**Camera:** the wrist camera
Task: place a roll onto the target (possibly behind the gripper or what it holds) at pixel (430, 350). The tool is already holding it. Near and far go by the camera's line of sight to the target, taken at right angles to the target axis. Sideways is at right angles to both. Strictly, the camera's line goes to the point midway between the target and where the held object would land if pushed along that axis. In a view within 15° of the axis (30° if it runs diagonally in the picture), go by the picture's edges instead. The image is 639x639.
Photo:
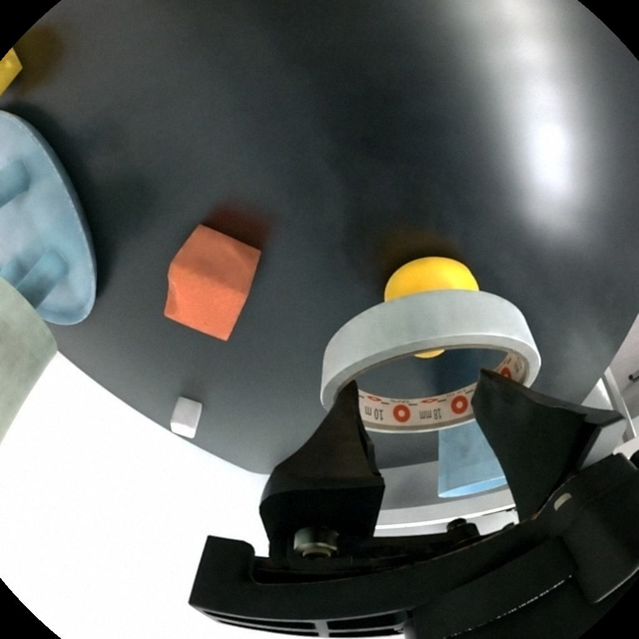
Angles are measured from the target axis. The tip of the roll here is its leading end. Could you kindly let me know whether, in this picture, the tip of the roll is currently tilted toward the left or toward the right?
The tip is tilted toward the right.
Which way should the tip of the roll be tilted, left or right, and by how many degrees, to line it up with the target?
Left, 2.6 degrees
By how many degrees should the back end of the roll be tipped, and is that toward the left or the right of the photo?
2.6°, toward the right.
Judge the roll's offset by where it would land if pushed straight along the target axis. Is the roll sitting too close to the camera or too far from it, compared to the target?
Too far
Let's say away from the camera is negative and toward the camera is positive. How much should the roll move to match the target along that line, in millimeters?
+2.4 mm
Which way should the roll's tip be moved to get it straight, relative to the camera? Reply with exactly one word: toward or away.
away
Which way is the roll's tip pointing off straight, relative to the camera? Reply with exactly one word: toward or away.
toward
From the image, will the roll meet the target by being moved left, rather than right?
No
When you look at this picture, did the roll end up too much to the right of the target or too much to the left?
left
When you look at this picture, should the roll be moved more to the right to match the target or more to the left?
right
